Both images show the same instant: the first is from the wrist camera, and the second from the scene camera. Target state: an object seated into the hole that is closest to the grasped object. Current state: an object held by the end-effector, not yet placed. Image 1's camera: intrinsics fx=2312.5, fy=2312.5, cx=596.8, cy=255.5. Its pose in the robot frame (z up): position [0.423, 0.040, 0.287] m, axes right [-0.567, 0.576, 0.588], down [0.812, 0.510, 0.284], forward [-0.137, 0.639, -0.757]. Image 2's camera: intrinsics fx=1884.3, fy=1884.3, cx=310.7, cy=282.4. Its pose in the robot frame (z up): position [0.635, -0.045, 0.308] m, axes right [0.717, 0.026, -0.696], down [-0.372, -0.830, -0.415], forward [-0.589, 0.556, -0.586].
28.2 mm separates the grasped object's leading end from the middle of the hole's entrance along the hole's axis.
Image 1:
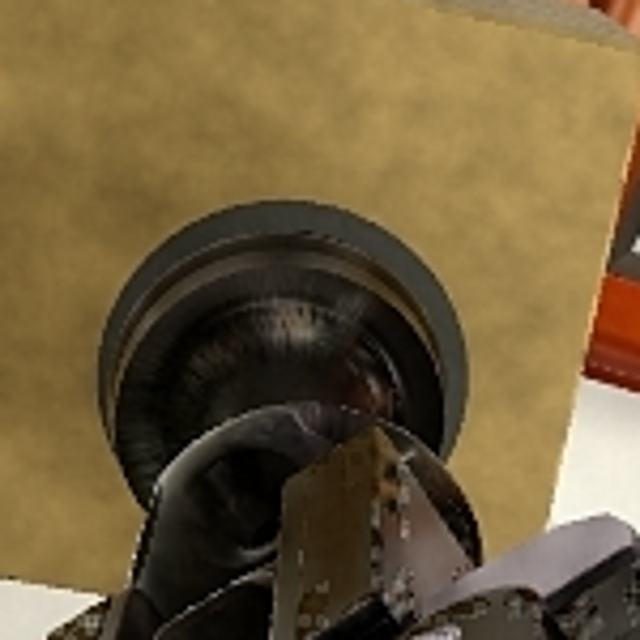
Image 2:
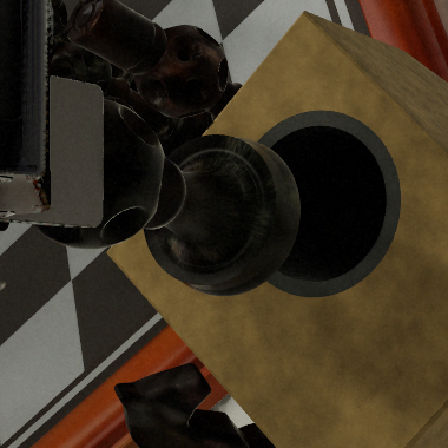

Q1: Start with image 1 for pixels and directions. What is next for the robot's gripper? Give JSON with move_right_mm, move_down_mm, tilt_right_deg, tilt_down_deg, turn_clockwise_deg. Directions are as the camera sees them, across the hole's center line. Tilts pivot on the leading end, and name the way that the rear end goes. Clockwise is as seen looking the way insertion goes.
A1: {"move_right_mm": 0.1, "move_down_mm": 6.2, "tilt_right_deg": -2, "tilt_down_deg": -5, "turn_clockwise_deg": 0}
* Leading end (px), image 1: (278, 389)
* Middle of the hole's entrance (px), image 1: (284, 381)
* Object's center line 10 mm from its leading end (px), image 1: (281, 427)
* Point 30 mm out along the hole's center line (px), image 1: (280, 461)
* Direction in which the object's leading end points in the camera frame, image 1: [-0.16, -0.27, 0.95]
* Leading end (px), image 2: (231, 218)
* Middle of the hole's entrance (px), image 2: (315, 203)
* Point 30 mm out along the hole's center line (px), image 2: (242, 188)
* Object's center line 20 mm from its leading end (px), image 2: (177, 198)
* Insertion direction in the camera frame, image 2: [0.46, 0.06, 0.89]
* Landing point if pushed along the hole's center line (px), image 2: (301, 230)
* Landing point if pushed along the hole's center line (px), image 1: (282, 322)
